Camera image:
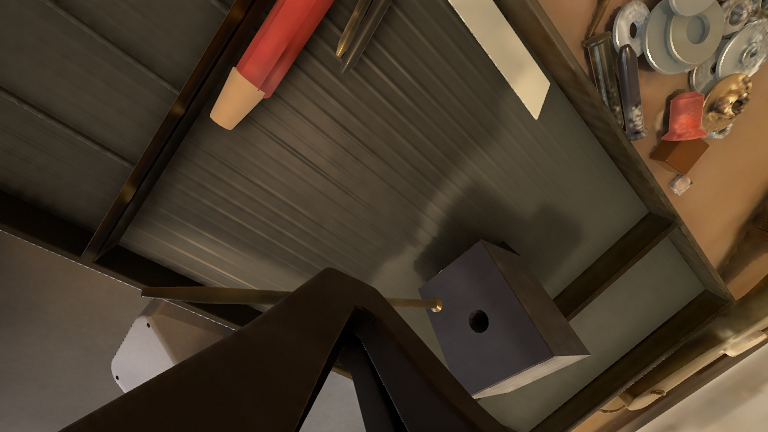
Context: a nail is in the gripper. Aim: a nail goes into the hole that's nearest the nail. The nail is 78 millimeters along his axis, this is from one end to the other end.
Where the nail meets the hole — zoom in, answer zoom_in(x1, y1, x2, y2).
zoom_in(360, 200, 560, 400)
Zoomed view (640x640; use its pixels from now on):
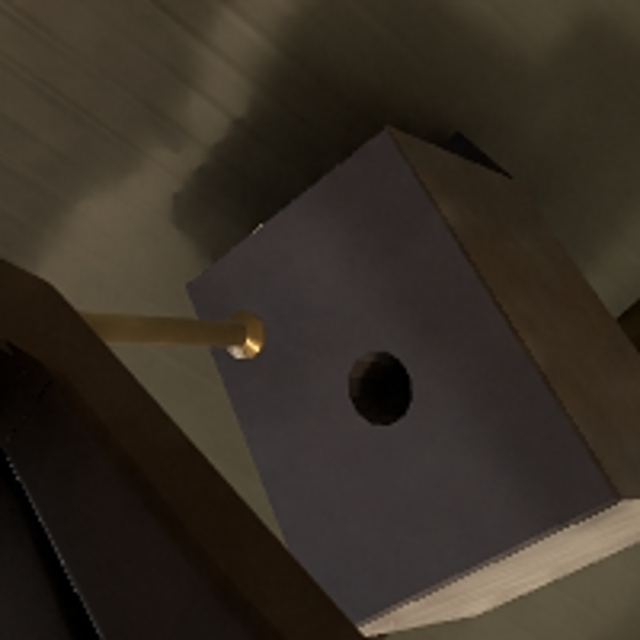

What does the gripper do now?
Tilt the nail's tail end 3.2° up in the image and 8.1° farther from the camera, pivoting on its leading end. Move the nail 0.3 cm down in the image and 1.0 cm closer to the camera. Then push it straight in.
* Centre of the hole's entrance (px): (379, 387)
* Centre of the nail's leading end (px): (248, 334)
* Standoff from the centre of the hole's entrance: 0.9 cm
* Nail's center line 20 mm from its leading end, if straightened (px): (108, 314)
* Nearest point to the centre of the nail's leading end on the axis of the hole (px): (329, 382)
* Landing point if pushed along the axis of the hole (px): (298, 342)
